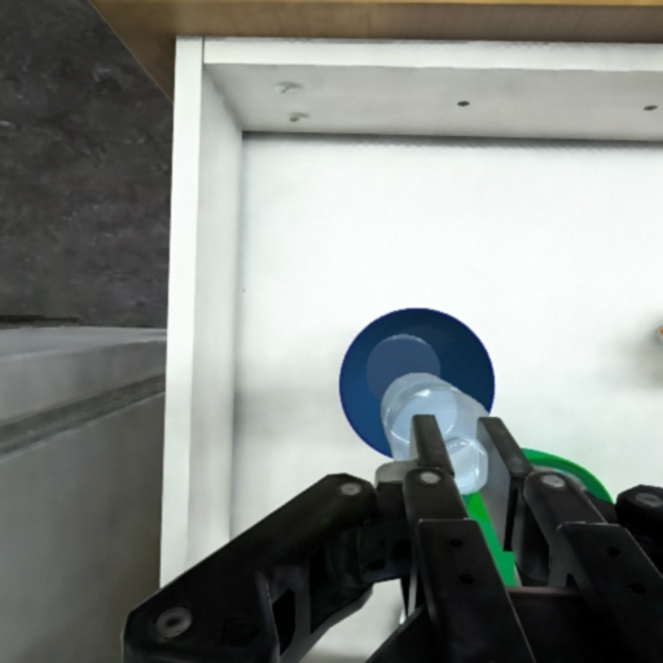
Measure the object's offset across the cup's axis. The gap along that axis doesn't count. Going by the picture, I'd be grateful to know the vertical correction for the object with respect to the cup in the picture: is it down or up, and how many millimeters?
Up, 11.9 mm
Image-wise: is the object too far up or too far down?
Too far down
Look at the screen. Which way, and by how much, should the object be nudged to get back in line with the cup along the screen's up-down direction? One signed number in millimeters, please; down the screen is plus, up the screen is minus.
-11.9 mm
